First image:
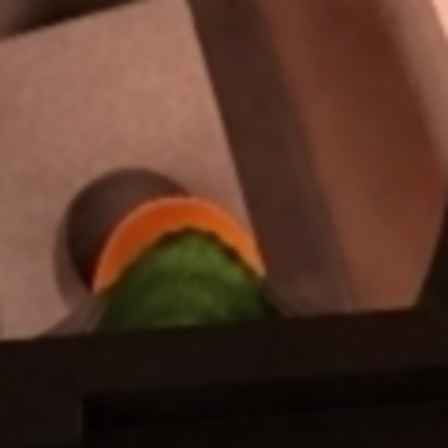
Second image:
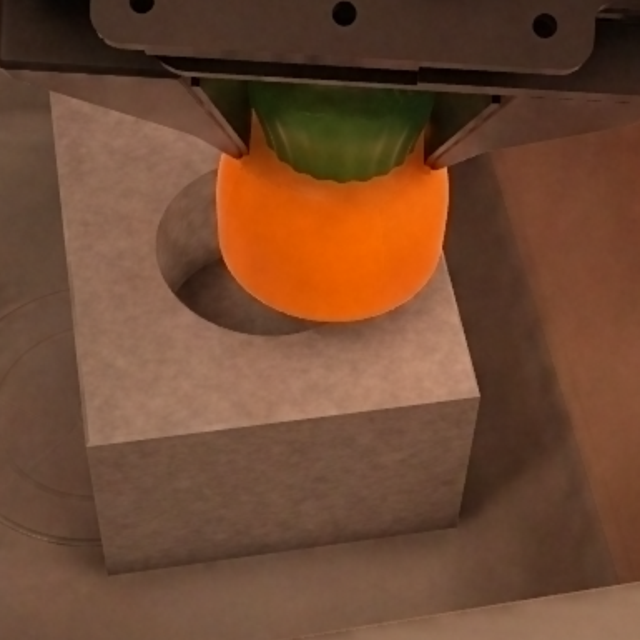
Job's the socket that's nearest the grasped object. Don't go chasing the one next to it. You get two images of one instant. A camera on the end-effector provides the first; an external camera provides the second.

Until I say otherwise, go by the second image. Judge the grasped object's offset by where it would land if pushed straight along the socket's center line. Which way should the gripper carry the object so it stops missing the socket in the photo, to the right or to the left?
It should carry it to the left.

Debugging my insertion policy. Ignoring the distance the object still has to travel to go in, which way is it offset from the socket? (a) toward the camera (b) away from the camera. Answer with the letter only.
a

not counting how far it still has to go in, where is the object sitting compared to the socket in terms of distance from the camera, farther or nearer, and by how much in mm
nearer, 5.3 mm

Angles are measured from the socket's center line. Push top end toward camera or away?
toward
